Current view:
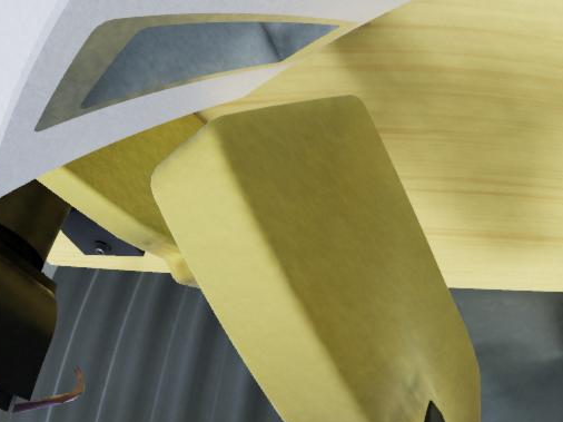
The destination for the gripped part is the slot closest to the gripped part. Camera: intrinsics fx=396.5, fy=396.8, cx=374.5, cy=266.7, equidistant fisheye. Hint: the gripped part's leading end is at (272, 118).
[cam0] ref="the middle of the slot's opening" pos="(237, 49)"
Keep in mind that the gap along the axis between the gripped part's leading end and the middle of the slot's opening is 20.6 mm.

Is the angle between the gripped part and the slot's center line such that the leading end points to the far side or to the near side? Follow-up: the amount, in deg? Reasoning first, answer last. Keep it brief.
Leading end at (272, 118)
50 mm back along its center line: (348, 268)
If it were straight, that would be at (349, 263)
The difference has a component of 4.5 px to the near side
At about 1.07 px/mm, that's 4.5 / 1.07 = 4.2 mm
Its back end leans asin(4.2 / 50) = 5° that way, so its leading end points to the far side
Answer: 5 degrees to the far side
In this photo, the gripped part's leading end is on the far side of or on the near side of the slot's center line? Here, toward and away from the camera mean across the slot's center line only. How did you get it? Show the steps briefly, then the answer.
Leading end at (272, 118), slot at (237, 49)
Gap along the axis ≈ 20.6 mm
Pushed straight in, it lands at (241, 58)
Its miss has a component of 10.2 px to the far side
Scale that way ≈ 0.89 px/mm
Offset = 10.2 / 0.89 = 11.5 mm
Answer: Far side
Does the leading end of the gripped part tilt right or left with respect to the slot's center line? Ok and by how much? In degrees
1 degree right
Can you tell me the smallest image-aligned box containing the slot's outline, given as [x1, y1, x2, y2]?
[75, 25, 341, 111]
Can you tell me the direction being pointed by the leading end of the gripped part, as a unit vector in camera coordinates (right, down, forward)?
[-0.43, -0.86, -0.28]
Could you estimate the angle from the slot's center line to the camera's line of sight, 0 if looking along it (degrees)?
74
